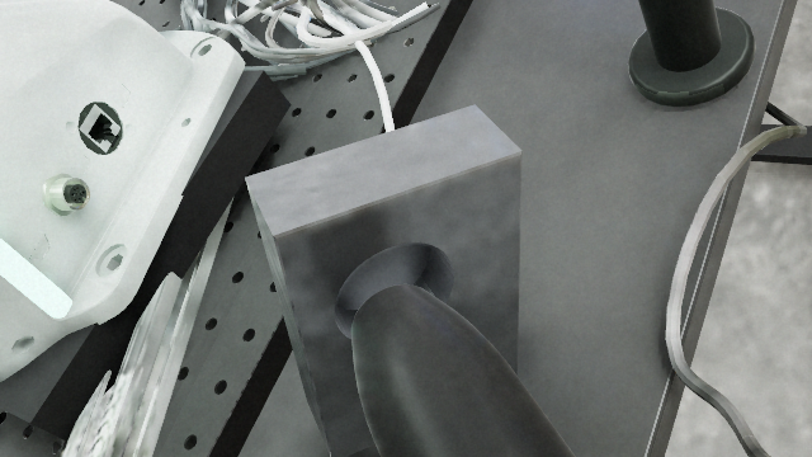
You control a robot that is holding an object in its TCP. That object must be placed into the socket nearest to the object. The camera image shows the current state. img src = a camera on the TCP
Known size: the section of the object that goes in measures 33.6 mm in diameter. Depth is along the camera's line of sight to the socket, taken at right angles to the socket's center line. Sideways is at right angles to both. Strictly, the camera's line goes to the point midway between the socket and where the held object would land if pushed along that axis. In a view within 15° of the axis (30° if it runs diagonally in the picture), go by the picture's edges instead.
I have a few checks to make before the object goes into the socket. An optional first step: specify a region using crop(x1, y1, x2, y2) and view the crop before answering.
crop(190, 137, 510, 457)
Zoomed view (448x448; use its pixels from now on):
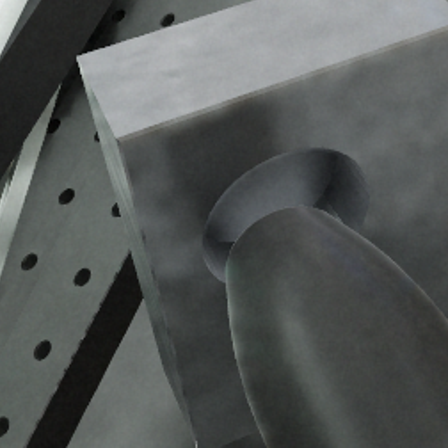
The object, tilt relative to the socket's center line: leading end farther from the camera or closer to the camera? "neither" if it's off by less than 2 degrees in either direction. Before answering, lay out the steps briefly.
Leading end at [281, 251]
50 mm back along its center line: [389, 438]
If it were straight, that would be at [396, 444]
The difference has a component of 8.0 px closer to the camera
At about 2.99 px/mm, that's 8.0 / 2.99 = 2.7 mm
Its back end leans asin(2.7 / 50) = 3° that way, so its leading end points farther from the camera
Answer: farther
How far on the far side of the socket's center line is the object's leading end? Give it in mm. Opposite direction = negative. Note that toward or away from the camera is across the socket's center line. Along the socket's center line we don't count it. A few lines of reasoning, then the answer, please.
Leading end at [281, 251], socket at [288, 222]
Gap along the axis ≈ 10.3 mm
Pushed straight in, it lands at [262, 218]
Its miss has a component of 16.4 px closer to the camera
Scale that way ≈ 3.15 px/mm
Offset = 16.4 / 3.15 = 5.2 mm
Answer: -5.2
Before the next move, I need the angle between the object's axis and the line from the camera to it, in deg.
47 degrees
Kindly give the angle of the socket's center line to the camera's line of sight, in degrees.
48 degrees
